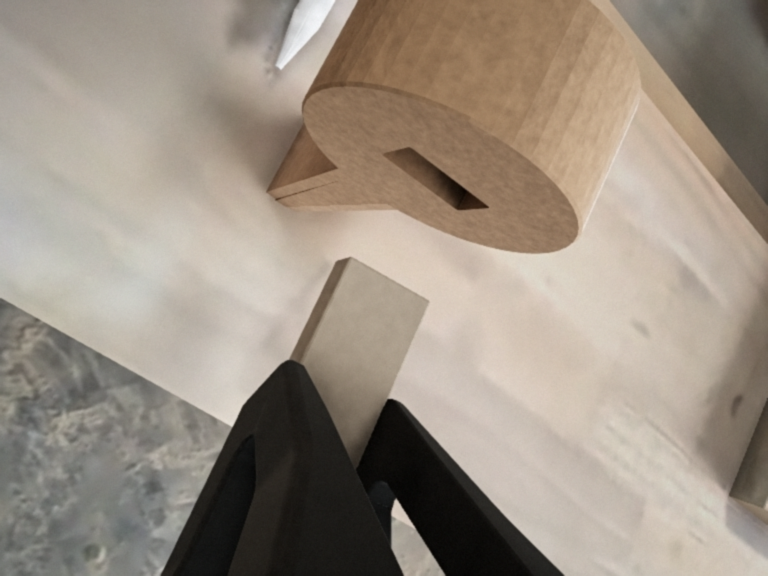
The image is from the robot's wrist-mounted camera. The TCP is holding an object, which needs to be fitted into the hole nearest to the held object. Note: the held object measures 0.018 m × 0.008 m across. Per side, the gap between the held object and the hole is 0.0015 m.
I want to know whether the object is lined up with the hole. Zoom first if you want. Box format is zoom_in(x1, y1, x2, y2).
zoom_in(280, 90, 630, 440)
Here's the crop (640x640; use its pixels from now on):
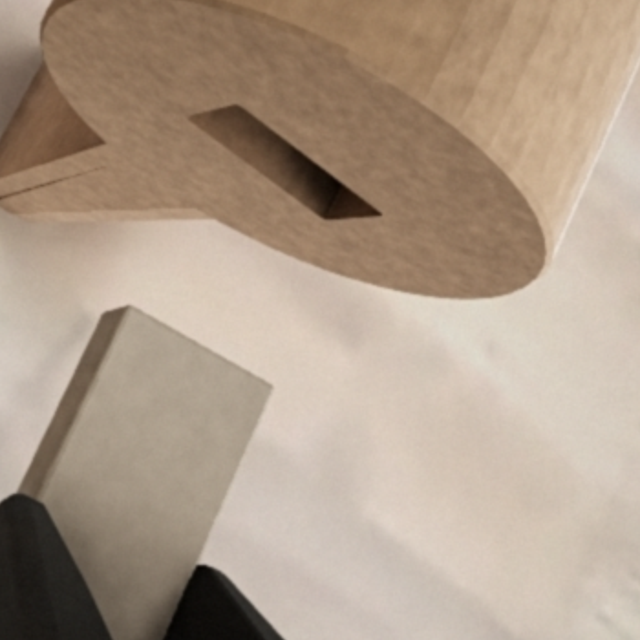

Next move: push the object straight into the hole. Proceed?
Not yet. Swing the object's rear end 2.8° to the far side, pivoting on its leading end. Turn it 8.1° clockwise, as seen from its rear end. Then slide it straight in.

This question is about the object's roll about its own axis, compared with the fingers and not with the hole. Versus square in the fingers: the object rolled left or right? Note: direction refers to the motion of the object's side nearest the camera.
left
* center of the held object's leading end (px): (189, 348)
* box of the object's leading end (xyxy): [102, 302, 277, 389]
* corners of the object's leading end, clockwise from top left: (102, 310), (129, 302), (277, 386), (243, 389)
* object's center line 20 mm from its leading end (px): (108, 526)
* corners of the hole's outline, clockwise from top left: (184, 116), (237, 103), (384, 215), (324, 220)
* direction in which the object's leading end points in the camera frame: [0.40, -0.89, 0.23]
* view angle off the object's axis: 76.1°
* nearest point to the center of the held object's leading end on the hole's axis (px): (193, 349)
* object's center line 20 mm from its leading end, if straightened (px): (102, 524)
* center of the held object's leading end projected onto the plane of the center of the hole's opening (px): (280, 165)
